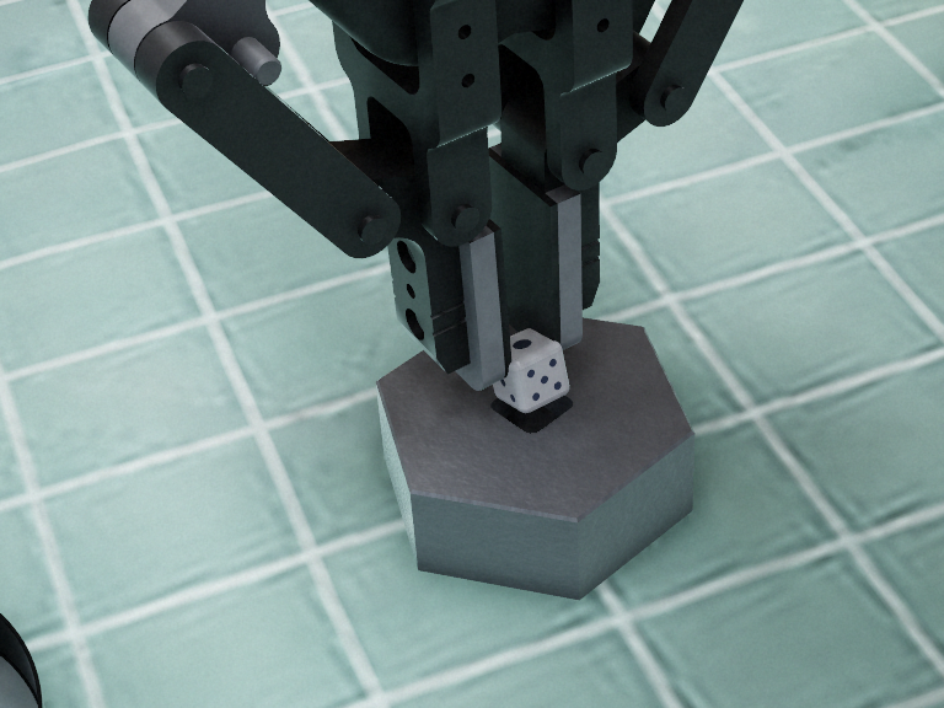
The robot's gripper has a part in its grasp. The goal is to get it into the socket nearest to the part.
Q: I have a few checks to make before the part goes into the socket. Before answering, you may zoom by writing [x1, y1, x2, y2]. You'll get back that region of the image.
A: [440, 290, 600, 450]
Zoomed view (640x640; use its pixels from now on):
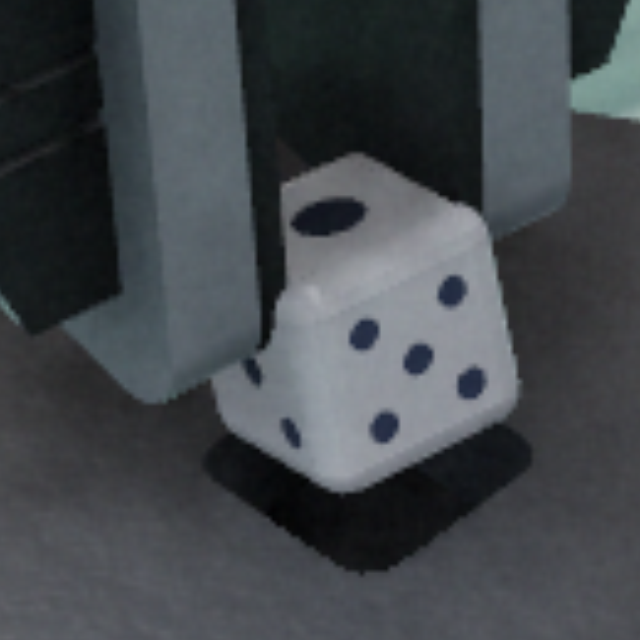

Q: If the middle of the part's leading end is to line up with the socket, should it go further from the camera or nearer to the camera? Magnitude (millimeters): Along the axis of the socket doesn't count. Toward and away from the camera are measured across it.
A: 0 mm

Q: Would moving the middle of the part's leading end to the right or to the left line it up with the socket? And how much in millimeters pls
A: 0 mm

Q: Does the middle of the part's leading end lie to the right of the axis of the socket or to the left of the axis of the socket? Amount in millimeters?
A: 0 mm

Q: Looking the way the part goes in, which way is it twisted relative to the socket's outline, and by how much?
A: Clockwise, 10°

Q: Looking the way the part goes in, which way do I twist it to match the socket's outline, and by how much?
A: Counterclockwise, 10°

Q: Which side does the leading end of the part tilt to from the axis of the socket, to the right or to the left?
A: right

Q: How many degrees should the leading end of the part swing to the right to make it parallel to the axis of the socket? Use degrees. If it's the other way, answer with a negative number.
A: -8

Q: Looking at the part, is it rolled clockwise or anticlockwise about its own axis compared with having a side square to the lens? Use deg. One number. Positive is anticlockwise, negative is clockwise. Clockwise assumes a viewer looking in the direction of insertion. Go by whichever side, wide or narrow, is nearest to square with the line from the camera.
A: 28

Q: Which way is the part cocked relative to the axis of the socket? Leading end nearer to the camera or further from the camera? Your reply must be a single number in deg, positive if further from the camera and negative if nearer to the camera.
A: -14

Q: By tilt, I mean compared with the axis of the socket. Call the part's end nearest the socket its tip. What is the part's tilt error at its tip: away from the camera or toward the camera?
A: The tip is off by 14° toward the camera.

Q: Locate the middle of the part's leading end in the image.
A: (374, 425)

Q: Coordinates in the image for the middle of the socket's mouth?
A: (368, 458)

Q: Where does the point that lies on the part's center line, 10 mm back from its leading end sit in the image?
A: (334, 244)

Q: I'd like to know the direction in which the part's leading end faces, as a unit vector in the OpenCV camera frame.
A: [0.20, 0.87, 0.46]

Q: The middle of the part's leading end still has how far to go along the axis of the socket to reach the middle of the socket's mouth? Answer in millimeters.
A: 2 mm

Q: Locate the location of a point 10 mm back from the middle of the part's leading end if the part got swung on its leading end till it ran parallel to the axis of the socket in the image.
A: (367, 269)

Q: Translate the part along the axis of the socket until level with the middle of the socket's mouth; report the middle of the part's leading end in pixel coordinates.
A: (375, 458)
